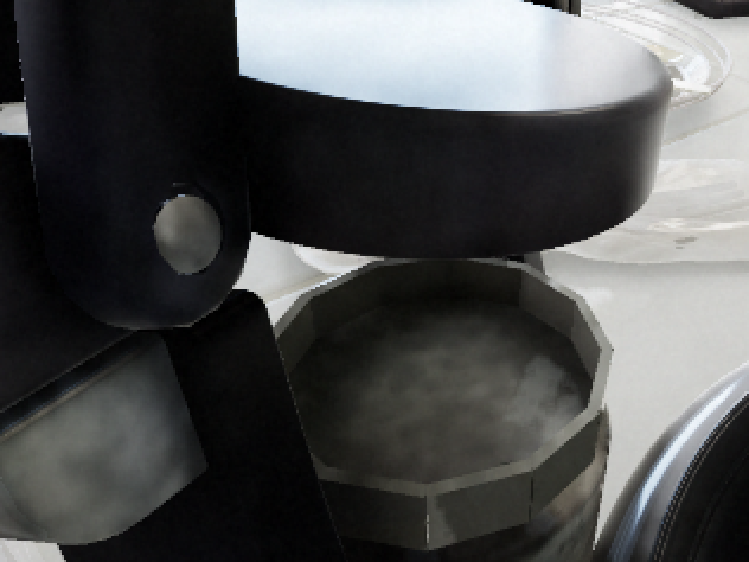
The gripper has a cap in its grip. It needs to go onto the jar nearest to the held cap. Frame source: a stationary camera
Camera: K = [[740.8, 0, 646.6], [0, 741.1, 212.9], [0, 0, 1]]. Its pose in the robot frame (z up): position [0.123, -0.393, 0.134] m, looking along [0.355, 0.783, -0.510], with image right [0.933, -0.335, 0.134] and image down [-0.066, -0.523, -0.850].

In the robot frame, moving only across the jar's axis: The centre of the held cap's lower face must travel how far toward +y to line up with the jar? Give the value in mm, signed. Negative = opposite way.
-2.1
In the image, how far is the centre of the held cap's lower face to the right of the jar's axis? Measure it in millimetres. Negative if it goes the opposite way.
-1.2
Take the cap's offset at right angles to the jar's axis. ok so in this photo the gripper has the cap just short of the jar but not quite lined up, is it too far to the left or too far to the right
too far to the left
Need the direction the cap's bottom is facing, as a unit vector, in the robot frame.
[-0.06, -0.08, -0.99]
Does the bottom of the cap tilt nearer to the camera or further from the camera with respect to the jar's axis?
Nearer
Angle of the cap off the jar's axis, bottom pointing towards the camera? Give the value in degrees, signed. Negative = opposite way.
4.7
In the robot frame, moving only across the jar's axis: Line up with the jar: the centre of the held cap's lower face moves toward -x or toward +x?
+x
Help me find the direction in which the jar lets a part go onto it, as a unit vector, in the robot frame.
[0.00, 0.00, -1.00]
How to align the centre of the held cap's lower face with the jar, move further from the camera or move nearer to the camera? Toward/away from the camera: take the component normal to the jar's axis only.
Nearer
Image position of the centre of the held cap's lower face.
x=427, y=144
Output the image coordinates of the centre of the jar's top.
x=442, y=350
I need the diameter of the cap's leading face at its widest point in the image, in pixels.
502 px
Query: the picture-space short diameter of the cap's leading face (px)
187 px
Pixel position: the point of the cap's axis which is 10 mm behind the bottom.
x=432, y=42
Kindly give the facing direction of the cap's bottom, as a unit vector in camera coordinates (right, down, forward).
[-0.17, 0.89, 0.42]
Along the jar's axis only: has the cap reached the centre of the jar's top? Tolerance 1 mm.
No
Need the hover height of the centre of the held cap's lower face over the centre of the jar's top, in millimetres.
24.6 mm
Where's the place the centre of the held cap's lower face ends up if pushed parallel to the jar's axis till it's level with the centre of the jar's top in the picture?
x=431, y=339
